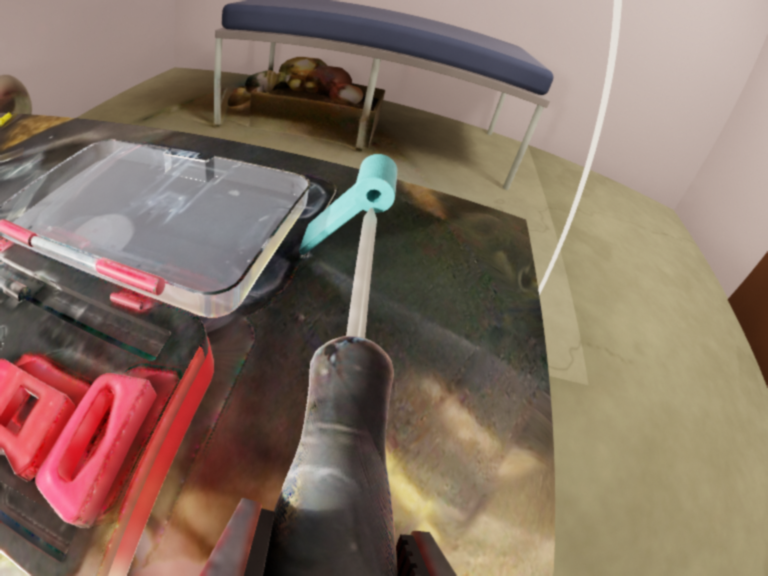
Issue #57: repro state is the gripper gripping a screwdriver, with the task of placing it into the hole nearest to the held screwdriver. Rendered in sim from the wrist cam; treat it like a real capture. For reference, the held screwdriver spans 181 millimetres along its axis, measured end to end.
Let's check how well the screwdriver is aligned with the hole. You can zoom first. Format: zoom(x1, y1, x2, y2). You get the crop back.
zoom(300, 150, 400, 250)
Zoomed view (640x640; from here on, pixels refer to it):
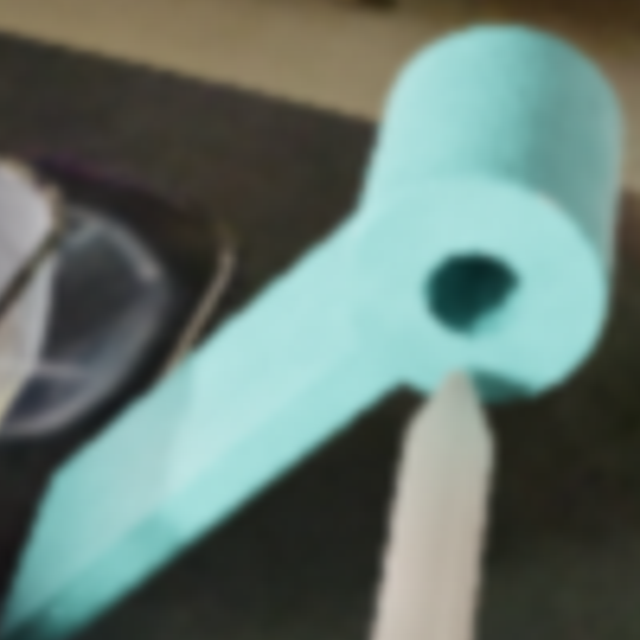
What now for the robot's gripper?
Move the screwdriver 6.4 mm towards the camera. Then slide it straight in.
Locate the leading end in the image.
(458, 378)
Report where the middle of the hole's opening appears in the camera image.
(474, 294)
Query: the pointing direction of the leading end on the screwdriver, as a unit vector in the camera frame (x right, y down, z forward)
[0.06, -0.69, 0.73]
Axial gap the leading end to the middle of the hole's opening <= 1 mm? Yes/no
yes
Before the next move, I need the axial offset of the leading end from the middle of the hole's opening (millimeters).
0.7
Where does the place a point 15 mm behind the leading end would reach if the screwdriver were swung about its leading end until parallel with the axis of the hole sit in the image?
(434, 509)
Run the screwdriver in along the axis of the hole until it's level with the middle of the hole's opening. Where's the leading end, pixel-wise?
(459, 373)
